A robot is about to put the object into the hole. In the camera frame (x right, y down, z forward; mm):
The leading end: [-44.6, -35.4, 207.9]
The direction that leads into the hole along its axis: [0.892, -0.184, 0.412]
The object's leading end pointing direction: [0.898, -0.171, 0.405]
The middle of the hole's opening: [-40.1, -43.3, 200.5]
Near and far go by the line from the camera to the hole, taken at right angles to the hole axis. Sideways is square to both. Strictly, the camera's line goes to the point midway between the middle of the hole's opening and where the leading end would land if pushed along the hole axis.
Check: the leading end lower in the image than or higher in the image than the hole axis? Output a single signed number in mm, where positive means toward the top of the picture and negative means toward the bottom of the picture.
-8.7
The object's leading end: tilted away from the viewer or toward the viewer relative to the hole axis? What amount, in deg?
Toward, 0.6°
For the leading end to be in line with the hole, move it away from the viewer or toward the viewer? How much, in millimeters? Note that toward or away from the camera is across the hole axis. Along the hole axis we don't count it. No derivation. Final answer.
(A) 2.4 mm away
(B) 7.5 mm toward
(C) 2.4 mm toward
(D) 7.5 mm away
B
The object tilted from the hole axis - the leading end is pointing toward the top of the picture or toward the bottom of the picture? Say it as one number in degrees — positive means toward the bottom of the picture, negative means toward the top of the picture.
0.7
